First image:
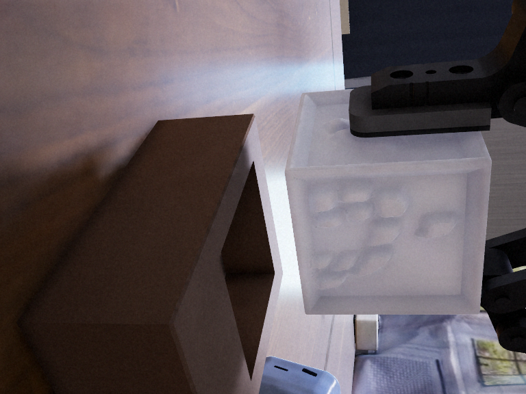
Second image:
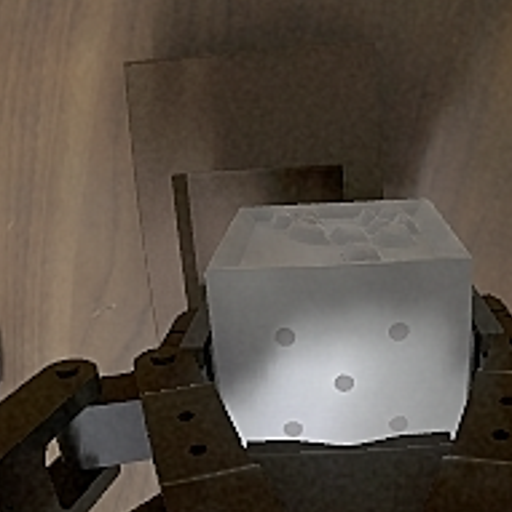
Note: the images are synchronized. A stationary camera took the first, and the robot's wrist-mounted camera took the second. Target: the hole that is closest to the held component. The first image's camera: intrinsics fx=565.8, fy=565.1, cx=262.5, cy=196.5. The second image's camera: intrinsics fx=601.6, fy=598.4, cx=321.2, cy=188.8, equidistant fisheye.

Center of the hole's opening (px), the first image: (252, 266)
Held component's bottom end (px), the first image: (303, 199)
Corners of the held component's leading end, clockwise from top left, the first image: (301, 92), (316, 218), (304, 315), (283, 171)
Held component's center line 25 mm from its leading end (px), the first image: (380, 196)
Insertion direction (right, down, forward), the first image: [-0.97, 0.04, 0.22]
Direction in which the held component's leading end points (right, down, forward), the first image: [-0.98, 0.04, 0.20]
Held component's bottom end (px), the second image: (338, 291)
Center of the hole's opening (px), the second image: (263, 253)
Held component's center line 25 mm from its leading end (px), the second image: (340, 328)
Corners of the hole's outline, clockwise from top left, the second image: (171, 174), (344, 163), (353, 326), (191, 333)
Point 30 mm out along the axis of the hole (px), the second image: (253, 284)
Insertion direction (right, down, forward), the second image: [0.00, -0.19, 0.98]
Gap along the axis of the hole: 20 mm
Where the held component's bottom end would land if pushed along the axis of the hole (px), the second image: (336, 269)
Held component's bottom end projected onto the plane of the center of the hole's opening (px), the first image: (245, 201)
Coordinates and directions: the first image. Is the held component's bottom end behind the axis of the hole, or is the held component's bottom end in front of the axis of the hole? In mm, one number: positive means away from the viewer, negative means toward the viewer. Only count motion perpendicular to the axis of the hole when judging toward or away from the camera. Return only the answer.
-8
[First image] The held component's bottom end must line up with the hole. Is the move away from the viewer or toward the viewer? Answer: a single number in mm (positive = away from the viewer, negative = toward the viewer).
8
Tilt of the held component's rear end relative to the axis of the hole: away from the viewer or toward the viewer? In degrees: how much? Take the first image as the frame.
Away, 1°
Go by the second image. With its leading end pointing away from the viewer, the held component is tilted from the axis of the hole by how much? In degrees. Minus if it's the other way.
-1
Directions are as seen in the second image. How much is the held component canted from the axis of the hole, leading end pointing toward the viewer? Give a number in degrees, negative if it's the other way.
1
